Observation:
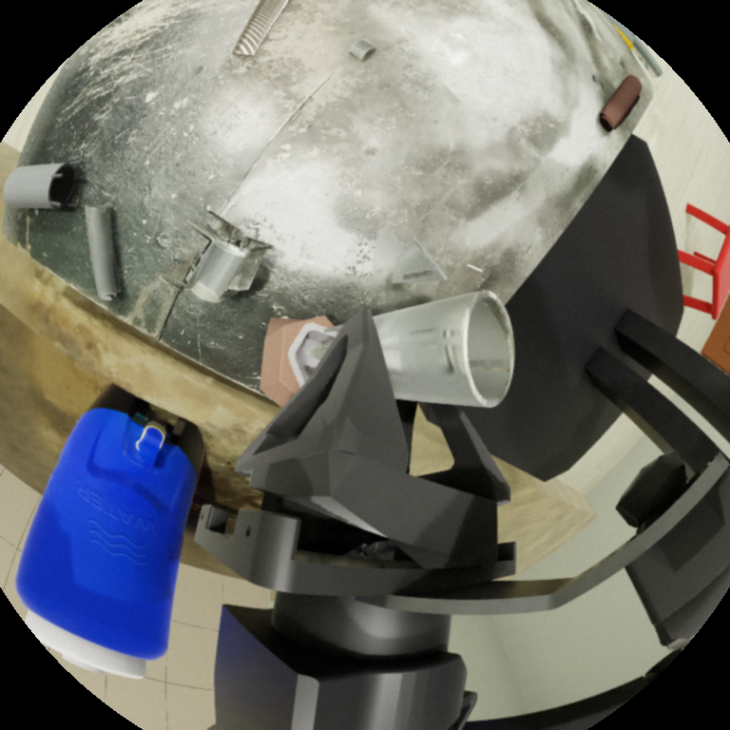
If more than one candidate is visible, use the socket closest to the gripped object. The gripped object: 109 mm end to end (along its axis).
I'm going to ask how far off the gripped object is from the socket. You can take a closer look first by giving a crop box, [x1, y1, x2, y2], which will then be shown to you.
[220, 170, 560, 510]
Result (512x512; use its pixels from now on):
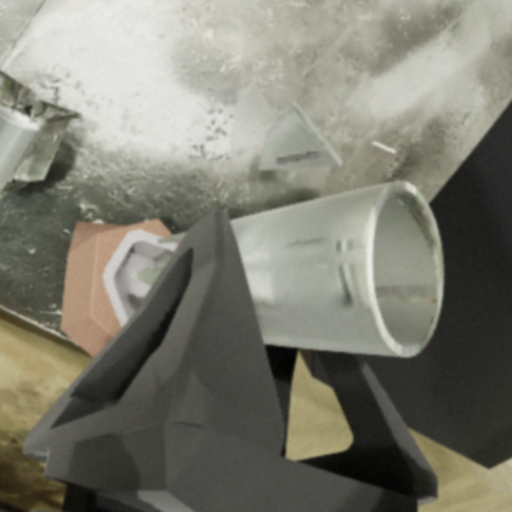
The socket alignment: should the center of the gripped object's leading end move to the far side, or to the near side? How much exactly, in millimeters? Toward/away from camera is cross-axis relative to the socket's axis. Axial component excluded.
0 mm
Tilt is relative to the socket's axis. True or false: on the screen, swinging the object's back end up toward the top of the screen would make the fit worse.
False
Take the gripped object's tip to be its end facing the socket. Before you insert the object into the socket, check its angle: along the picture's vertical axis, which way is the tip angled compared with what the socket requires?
Up
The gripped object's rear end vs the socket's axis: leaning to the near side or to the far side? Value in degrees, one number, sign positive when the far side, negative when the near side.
-15
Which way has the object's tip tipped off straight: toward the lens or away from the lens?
Away from the lens, by 15°.
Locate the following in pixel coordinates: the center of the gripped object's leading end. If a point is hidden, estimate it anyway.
(168, 285)
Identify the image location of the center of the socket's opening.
(155, 290)
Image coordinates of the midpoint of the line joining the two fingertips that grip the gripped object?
(256, 255)
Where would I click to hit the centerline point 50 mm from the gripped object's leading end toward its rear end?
(245, 280)
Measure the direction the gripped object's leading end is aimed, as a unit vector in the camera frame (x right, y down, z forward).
[-0.57, 0.02, 0.82]
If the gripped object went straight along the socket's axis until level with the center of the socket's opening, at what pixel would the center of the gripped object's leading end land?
(156, 290)
